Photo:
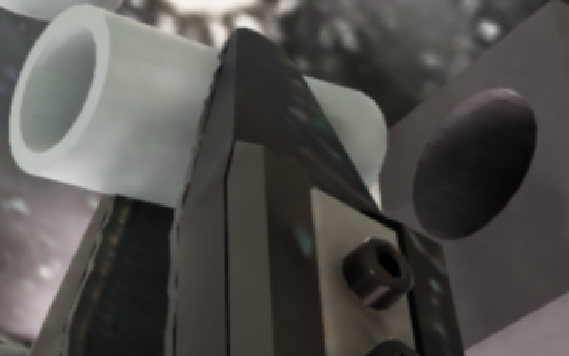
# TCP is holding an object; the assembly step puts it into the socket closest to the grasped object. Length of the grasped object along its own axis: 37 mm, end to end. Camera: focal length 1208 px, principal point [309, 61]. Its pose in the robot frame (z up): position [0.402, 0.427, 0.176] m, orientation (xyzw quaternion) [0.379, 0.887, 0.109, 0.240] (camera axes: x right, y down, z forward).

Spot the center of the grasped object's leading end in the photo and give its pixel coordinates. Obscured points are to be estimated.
[321, 160]

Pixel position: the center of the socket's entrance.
[471, 163]

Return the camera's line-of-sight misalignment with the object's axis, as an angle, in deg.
48°

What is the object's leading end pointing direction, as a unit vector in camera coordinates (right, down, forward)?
[0.72, 0.26, 0.64]

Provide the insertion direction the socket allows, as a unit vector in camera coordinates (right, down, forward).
[0.83, 0.31, 0.47]

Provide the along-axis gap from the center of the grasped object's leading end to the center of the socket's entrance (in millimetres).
19 mm

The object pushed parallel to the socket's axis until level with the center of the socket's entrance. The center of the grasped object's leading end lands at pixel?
[446, 201]

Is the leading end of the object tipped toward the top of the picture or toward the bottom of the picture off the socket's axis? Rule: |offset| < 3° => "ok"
ok

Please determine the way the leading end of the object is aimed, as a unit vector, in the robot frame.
[0.05, 0.71, -0.70]

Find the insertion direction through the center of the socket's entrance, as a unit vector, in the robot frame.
[-0.06, 0.82, -0.57]

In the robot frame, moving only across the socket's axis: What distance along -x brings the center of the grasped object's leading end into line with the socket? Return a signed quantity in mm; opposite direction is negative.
6

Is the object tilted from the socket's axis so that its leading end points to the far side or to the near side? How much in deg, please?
far side, 12°

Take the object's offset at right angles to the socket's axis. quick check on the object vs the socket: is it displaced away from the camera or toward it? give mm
away from the camera, 2 mm

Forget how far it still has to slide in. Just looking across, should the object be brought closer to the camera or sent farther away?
closer

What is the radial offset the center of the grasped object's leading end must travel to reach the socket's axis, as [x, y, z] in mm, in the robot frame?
[-5.7, -1.4, -1.3]
